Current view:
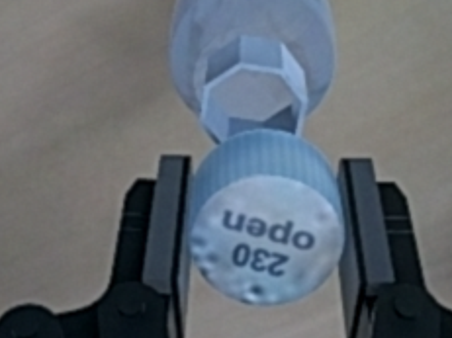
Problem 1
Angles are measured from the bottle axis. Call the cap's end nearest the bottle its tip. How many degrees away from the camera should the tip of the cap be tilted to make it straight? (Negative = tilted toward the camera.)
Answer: -7°

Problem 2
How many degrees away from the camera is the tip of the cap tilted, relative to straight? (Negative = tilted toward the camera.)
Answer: 7°

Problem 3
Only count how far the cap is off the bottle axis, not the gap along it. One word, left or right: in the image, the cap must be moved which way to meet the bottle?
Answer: left

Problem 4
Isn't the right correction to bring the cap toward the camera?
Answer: Yes

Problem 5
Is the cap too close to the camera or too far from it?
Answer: Too far

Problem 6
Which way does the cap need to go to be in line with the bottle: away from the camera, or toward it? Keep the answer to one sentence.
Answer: It needs to go toward the camera.
